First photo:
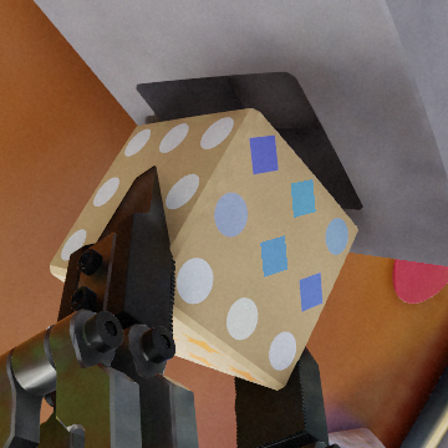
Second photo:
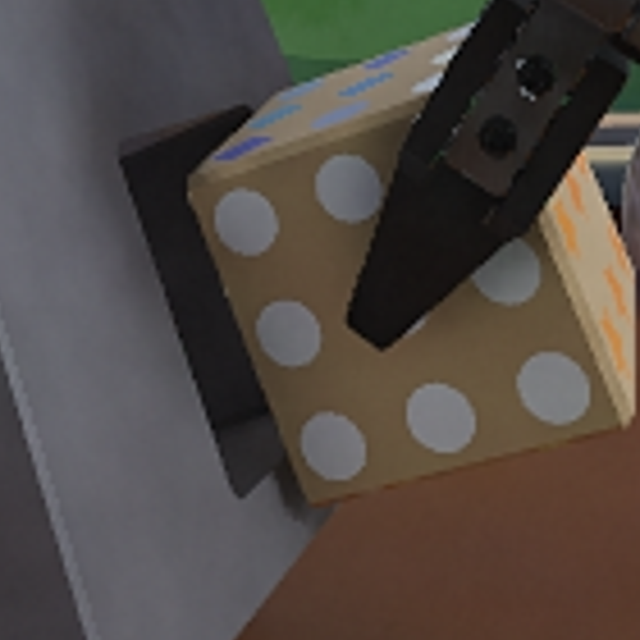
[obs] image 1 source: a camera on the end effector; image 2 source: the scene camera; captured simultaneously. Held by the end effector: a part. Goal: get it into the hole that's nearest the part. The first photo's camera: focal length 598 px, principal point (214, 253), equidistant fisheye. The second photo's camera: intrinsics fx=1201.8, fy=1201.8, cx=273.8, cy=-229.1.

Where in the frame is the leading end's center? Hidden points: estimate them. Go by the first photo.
(247, 172)
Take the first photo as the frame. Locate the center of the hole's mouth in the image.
(249, 146)
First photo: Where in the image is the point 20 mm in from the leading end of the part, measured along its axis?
(216, 228)
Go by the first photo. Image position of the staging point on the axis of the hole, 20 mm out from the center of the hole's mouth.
(219, 202)
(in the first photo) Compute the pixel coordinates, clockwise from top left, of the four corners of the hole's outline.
(132, 84), (292, 71), (365, 210), (221, 197)
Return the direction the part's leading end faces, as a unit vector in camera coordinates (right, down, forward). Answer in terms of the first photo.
[0.45, -0.84, 0.30]
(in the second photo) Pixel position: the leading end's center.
(286, 276)
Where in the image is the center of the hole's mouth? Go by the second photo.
(244, 272)
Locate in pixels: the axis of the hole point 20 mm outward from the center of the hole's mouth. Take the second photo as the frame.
(345, 233)
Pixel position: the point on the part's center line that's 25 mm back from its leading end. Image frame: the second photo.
(416, 236)
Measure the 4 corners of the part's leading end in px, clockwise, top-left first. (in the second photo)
(175, 184), (273, 93), (375, 351), (303, 515)
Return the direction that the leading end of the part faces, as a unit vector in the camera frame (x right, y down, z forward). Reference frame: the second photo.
[-0.88, 0.39, 0.27]
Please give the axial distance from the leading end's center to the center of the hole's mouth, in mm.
3.2
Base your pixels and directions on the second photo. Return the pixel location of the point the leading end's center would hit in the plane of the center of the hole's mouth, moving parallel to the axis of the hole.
(270, 282)
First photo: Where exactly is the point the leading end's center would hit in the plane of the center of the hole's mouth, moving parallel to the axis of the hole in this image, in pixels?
(251, 164)
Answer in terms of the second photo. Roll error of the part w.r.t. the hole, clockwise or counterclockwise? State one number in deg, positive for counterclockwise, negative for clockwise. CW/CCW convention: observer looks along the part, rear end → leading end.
10.0
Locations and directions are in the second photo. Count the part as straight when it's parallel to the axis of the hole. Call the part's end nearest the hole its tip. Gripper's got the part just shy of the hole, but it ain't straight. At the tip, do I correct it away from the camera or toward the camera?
Away
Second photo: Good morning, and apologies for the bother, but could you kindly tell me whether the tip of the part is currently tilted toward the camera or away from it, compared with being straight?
Toward
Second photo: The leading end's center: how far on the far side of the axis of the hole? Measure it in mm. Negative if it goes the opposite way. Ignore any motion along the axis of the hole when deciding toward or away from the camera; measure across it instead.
8.5
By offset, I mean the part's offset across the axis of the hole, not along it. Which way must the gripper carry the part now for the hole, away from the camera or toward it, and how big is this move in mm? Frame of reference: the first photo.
Toward the camera, 8.6 mm.
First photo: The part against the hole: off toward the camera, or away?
away
